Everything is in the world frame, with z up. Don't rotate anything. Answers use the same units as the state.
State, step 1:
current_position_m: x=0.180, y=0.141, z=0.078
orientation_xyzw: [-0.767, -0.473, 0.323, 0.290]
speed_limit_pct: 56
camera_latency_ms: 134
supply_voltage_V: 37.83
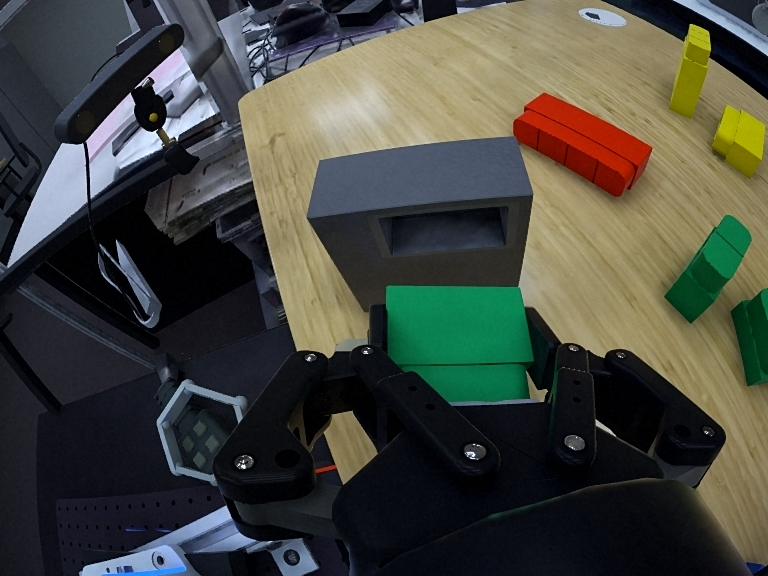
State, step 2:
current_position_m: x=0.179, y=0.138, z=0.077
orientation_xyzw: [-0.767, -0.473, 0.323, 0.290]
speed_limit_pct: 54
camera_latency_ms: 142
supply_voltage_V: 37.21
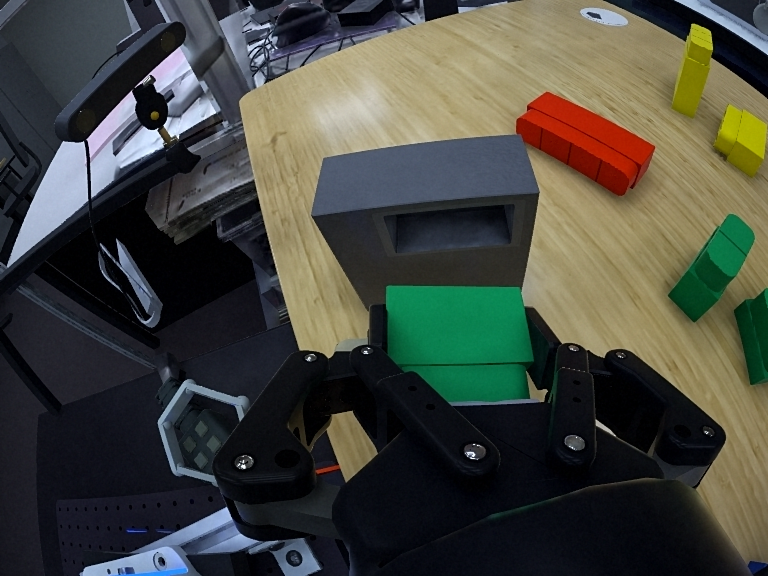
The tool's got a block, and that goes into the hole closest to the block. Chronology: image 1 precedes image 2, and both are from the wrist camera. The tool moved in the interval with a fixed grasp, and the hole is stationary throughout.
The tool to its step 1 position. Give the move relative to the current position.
x=0.001, y=0.003, z=0.001

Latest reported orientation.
[-0.767, -0.473, 0.323, 0.290]
